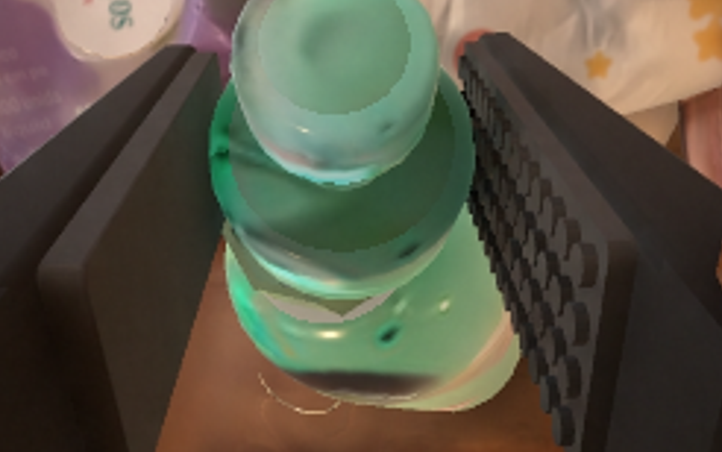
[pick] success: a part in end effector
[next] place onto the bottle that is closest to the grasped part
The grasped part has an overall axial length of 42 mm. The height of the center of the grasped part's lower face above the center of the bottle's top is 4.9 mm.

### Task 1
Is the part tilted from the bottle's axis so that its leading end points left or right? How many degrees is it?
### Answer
Left, 14 deg
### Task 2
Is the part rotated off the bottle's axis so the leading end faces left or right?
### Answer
Left
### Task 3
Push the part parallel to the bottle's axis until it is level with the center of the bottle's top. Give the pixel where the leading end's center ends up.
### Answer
x=353, y=196
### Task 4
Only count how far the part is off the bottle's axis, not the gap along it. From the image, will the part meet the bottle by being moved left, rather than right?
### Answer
Yes
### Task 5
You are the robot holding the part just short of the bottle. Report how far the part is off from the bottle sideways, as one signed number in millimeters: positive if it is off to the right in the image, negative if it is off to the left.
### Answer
+7.6 mm
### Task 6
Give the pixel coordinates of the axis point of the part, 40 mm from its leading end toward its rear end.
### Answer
x=335, y=53
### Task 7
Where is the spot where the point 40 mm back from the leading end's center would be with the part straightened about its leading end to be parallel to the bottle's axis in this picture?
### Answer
x=230, y=59
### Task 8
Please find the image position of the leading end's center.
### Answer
x=345, y=186
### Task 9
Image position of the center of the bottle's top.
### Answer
x=305, y=213
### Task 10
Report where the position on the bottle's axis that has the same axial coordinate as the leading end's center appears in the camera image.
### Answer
x=295, y=204
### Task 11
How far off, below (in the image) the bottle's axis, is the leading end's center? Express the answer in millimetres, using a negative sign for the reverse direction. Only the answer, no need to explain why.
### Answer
-2.2
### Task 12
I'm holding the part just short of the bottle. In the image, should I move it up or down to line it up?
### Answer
down
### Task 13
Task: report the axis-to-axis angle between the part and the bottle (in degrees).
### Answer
14 deg
